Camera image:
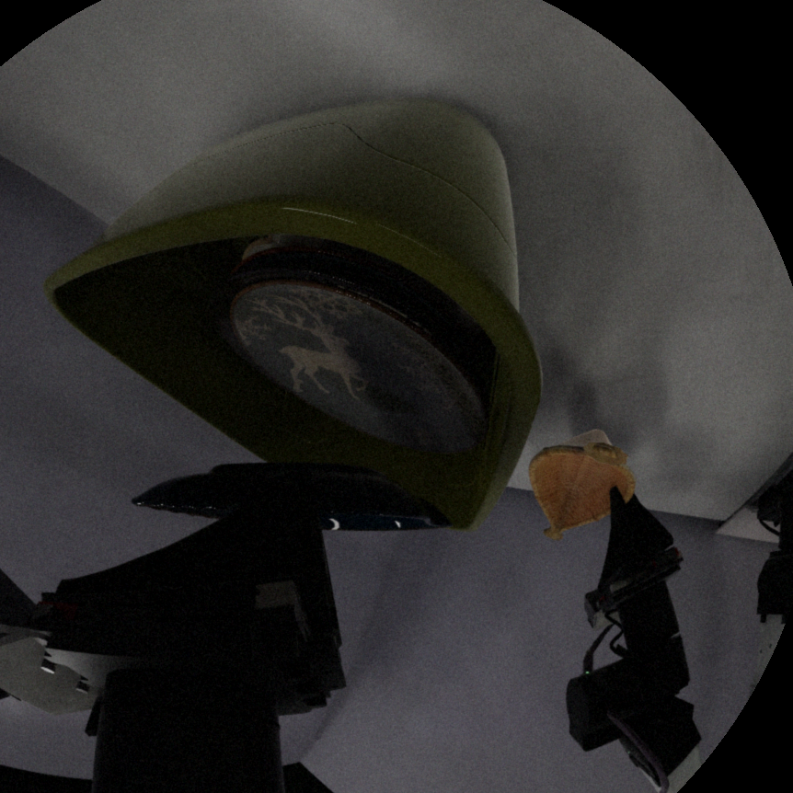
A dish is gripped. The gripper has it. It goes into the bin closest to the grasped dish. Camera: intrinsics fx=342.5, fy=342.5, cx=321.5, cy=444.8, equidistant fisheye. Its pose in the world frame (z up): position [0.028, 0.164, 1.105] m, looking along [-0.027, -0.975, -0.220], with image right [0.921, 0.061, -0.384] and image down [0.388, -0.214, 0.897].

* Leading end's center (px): [317, 479]
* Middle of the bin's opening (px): [304, 445]
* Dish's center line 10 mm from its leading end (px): [316, 493]
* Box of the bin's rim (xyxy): [34, 230, 564, 534]
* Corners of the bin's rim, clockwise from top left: [34, 294], [564, 230], [468, 534], [277, 468]
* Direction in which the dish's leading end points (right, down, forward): [0.04, -0.96, 0.29]
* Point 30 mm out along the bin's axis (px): [288, 482]
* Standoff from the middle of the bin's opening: 20.9 mm
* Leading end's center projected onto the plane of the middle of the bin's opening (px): [328, 452]
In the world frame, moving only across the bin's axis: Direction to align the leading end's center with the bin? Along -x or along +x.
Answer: -x
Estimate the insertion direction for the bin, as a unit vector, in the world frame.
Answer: [0.00, 0.00, -1.00]
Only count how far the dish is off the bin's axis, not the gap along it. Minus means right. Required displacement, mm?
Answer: 18.1 mm
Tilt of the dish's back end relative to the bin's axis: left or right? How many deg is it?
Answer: Right, 20.1°
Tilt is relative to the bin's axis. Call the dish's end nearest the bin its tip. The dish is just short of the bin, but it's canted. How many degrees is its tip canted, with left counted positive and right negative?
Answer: +20.1°
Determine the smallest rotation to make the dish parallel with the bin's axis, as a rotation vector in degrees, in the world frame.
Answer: [4, -20, 0]
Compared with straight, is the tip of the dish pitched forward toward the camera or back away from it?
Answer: The tip is pitched back away from the camera.
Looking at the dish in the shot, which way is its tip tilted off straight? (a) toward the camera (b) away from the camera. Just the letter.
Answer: b
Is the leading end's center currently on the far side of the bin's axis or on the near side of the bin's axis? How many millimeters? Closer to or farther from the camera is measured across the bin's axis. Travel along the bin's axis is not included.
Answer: Hard to tell from this view: probably between 27.0 mm to the near side and 11.0 mm to the near side. A closer look or another angle would help.
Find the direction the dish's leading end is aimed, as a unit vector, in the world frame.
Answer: [-0.35, -0.07, -0.94]
